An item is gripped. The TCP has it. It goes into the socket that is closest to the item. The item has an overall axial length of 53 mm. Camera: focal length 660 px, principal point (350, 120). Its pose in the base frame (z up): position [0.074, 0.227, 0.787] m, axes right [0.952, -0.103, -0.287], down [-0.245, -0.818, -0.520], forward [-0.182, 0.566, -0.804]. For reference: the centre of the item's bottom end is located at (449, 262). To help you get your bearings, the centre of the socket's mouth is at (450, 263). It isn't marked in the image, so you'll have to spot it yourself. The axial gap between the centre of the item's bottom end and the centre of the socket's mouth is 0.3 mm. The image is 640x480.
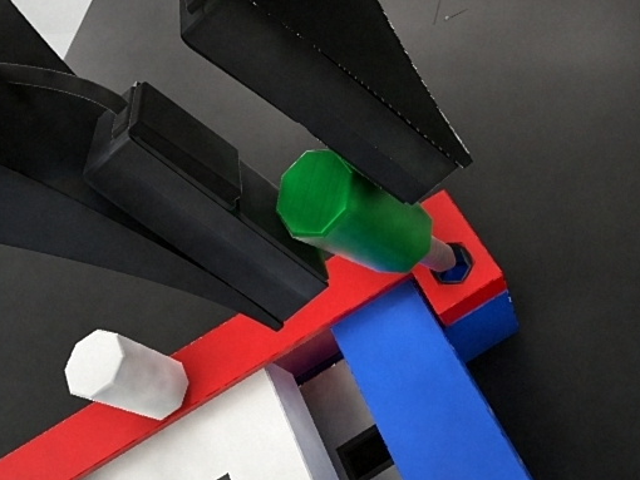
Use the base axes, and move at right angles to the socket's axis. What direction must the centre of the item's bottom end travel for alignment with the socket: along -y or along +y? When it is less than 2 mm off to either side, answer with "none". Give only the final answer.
none
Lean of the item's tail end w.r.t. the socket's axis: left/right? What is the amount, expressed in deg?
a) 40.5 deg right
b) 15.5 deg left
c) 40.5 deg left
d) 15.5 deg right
b
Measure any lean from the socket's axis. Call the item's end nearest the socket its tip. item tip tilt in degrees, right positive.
15.5
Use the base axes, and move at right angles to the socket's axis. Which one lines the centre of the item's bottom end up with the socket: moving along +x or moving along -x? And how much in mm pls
0.0 mm
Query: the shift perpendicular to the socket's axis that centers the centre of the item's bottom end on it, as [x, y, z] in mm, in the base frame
[0.0, -0.2, 0.0]
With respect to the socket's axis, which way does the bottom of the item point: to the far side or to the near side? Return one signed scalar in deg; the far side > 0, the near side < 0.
+1.2
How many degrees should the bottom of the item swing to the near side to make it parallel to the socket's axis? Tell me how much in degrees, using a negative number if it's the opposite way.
+1.2
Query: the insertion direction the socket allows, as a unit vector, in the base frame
[0.00, 0.00, -1.00]
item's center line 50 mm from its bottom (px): (322, 196)
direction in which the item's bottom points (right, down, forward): [0.51, 0.37, 0.77]
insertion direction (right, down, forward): [0.29, 0.52, 0.80]
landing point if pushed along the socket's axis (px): (450, 262)
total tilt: 15.6 deg
